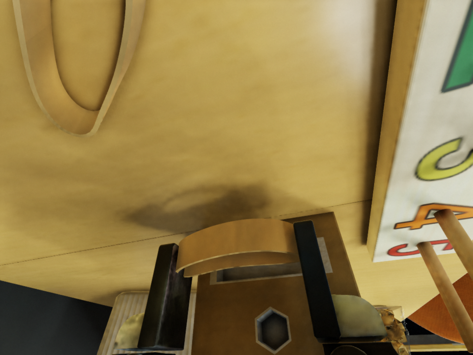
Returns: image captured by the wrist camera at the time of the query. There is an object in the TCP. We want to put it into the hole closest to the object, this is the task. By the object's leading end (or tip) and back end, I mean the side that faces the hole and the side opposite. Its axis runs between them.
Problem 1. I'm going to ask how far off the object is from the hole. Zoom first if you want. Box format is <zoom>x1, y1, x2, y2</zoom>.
<zoom>110, 95, 370, 355</zoom>
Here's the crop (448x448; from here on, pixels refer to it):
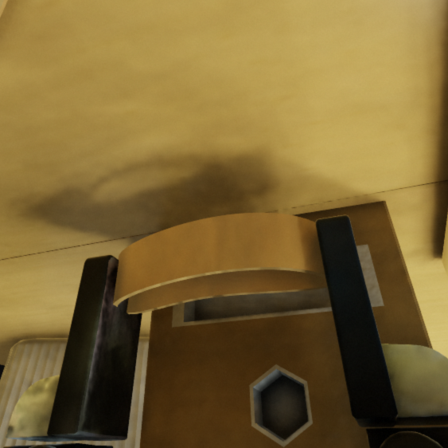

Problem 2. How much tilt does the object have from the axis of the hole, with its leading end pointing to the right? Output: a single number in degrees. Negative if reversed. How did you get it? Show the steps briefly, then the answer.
Leading end at (222, 276)
10 mm back along its center line: (210, 262)
If it were straight, that would be at (210, 262)
The difference has a component of 0.2 px to the left
At about 4.05 px/mm, that's 0.2 / 4.05 = 0.0 mm
Its back end leans asin(0.0 / 10) = 0° that way
=> 0

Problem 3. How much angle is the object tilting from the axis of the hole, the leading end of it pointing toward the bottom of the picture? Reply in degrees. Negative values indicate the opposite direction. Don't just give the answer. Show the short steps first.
Leading end at (222, 276)
10 mm back along its center line: (210, 262)
If it were straight, that would be at (210, 262)
The difference has a component of 0.1 px toward the bottom of the picture
At about 4.1 px/mm, that's 0.1 / 4.1 = 0.0 mm
Its back end leans asin(0.0 / 10) = 0° that way
=> 0

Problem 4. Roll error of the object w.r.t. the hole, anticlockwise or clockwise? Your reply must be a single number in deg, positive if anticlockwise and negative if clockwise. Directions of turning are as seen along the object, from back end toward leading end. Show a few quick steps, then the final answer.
Across its leading end, its midline runs from (129, 290) to (327, 260)
Matched to the hole, that would run from (129, 288) to (327, 263)
So it's rolled about 1° anticlockwise
=> 1

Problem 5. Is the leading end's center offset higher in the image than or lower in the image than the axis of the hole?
lower

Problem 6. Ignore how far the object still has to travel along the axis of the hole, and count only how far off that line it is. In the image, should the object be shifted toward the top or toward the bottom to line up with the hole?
Toward the top

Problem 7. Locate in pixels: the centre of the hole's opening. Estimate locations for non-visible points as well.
(268, 286)

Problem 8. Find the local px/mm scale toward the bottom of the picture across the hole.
3.1

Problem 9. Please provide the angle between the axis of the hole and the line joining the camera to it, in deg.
21 deg

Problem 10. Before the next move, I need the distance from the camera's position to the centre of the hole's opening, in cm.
13.9 cm

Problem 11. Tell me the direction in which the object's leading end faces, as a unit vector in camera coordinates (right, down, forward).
[0.30, 0.60, 0.74]

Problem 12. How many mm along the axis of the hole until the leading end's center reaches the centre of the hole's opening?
33.2 mm

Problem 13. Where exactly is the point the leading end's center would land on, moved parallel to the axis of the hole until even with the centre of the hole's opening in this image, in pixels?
(253, 313)
